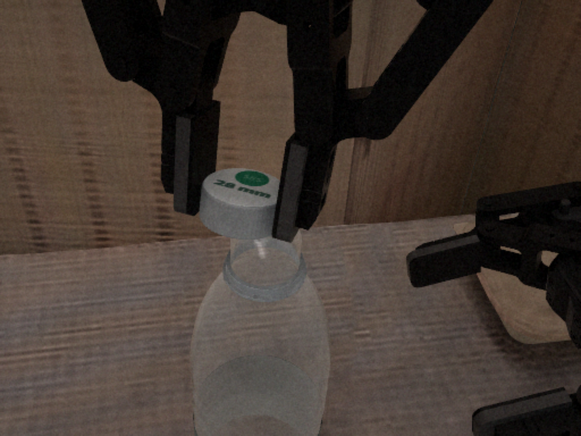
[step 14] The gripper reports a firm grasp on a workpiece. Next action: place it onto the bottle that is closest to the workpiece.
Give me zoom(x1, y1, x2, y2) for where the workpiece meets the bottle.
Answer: zoom(140, 120, 370, 350)
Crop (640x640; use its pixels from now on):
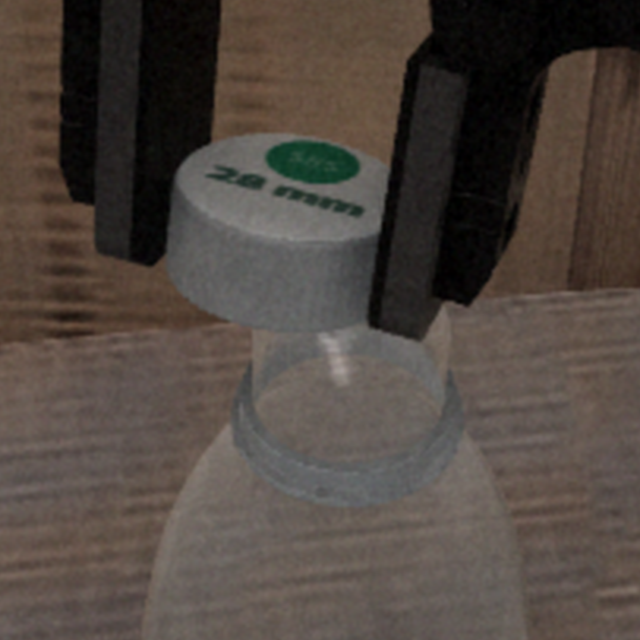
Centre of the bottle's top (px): [352, 325]
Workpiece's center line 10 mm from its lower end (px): [291, 204]
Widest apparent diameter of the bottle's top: 198 px
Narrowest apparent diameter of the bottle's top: 134 px
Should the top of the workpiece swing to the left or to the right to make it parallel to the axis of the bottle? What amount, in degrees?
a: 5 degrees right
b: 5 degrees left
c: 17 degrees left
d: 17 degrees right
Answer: b
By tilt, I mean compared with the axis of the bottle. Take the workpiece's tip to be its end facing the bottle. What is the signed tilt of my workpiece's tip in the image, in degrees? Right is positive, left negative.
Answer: -5°
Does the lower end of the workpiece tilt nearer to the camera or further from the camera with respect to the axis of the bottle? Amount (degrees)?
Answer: Nearer, 11 degrees
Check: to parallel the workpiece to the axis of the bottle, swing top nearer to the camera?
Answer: Yes
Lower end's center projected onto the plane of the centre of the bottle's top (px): [284, 298]
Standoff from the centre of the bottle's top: 5 mm
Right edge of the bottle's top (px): [452, 326]
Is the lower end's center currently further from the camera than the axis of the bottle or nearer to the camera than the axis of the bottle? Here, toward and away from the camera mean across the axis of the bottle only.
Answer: Further
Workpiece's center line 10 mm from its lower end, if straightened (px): [283, 211]
